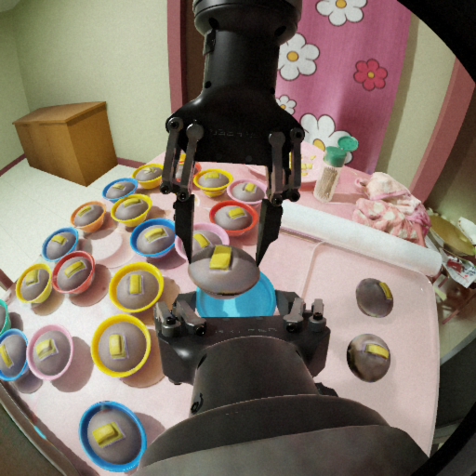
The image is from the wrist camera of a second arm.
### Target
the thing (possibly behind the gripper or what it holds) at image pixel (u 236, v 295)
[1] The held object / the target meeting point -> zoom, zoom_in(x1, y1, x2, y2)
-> zoom_in(130, 230, 280, 380)
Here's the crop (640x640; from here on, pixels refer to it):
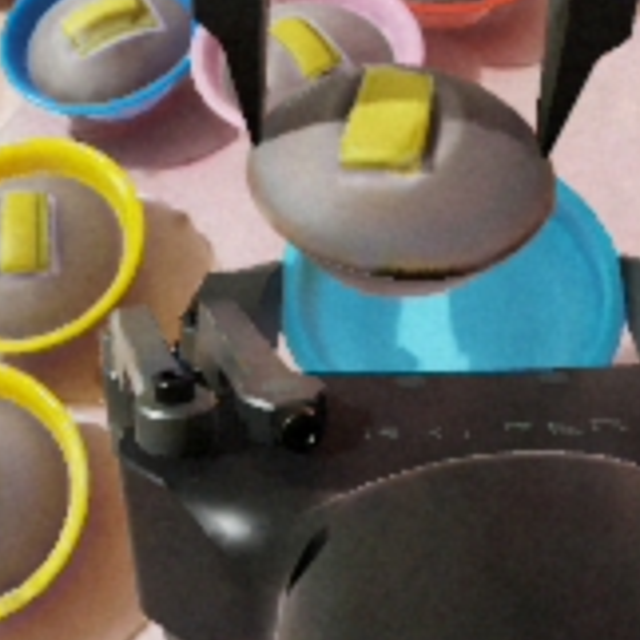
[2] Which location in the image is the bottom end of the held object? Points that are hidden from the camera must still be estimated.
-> x=398, y=229
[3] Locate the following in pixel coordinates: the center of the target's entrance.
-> x=453, y=280
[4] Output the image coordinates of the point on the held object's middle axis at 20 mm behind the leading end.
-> x=403, y=158
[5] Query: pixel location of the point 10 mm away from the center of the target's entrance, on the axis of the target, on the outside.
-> x=455, y=257
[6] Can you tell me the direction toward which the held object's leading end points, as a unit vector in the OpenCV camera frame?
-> [-0.09, 0.83, 0.55]
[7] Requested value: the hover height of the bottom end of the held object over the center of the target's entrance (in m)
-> 0.0093
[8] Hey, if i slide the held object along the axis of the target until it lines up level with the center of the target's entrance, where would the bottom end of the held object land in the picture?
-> x=398, y=251
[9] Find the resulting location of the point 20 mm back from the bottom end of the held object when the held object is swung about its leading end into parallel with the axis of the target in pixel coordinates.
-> x=397, y=174
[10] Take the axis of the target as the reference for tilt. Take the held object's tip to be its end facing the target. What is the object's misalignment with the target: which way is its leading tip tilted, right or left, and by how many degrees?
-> Left, 3 degrees
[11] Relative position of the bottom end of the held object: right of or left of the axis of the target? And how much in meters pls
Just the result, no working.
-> 0.0122 m left
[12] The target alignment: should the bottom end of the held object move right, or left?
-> right
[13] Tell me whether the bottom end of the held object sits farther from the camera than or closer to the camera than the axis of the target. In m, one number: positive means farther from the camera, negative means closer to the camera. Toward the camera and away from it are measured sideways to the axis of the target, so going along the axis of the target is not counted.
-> 0.0070
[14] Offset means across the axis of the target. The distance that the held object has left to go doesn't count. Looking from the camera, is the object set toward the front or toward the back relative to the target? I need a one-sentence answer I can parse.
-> It is set toward the back.
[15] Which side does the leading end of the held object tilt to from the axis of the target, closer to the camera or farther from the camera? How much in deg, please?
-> 13° closer
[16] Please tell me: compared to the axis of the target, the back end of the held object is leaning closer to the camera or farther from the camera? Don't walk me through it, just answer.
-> farther
